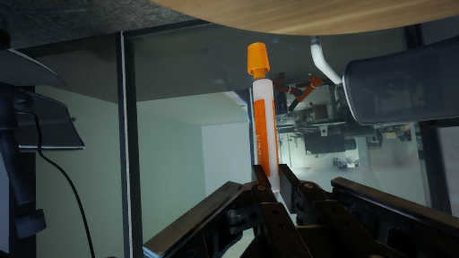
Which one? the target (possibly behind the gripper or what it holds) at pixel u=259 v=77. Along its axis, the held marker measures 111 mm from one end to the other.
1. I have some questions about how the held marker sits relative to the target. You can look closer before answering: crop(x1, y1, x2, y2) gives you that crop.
crop(200, 50, 300, 150)
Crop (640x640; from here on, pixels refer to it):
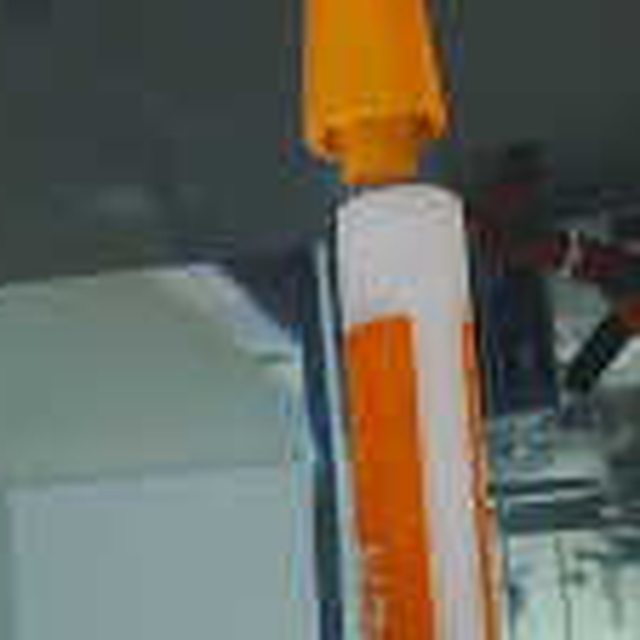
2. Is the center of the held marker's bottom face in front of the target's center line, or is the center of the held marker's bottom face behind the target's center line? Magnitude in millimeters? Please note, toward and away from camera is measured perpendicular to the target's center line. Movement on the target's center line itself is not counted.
Can't tell exactly from this view: probably between 4 mm in front and 7 mm behind. I'd look again from closer, or from another side.
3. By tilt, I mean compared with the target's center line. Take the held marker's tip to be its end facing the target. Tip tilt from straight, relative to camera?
5° away from the camera.
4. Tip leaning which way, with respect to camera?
Away from the camera.
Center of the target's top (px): (379, 177)
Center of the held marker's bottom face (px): (397, 210)
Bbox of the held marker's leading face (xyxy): [336, 184, 460, 233]
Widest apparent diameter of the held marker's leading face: 125 px
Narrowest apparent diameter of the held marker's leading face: 46 px
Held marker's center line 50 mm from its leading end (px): (424, 572)
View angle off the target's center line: 72 degrees
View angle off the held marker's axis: 69 degrees
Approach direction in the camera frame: [-0.08, -0.99, 0.07]
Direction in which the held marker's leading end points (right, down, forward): [-0.05, -0.99, 0.16]
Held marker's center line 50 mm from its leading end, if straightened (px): (431, 573)
